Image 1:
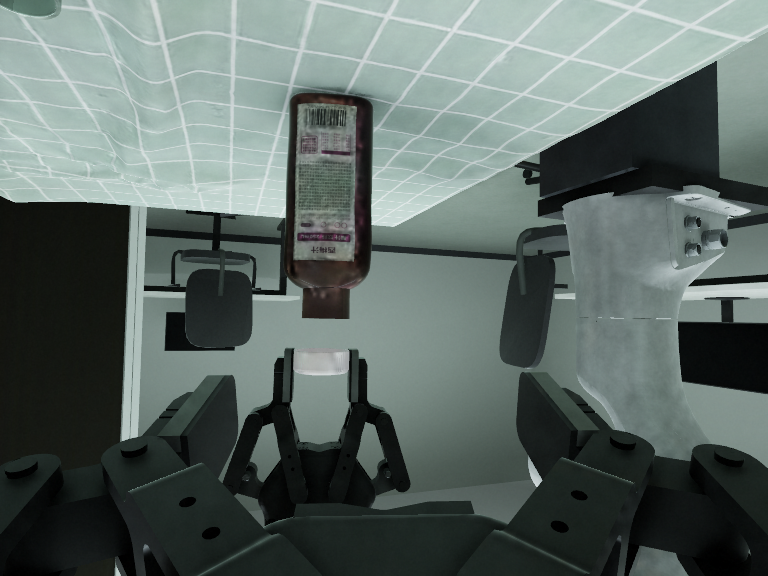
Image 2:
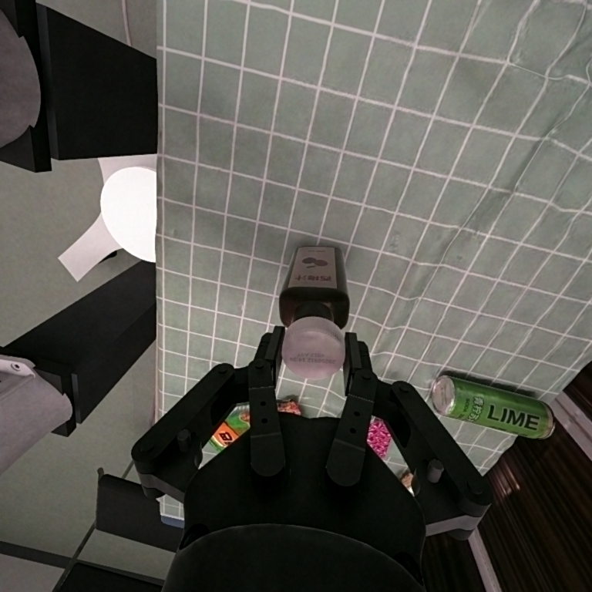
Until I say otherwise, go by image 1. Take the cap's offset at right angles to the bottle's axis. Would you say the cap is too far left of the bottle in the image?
Yes
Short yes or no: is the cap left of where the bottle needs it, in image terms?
Yes
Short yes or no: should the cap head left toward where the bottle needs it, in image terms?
No
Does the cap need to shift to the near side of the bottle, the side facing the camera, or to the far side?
near
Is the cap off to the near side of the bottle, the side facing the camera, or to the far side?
far
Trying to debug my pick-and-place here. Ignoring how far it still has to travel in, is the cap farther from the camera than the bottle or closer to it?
Farther
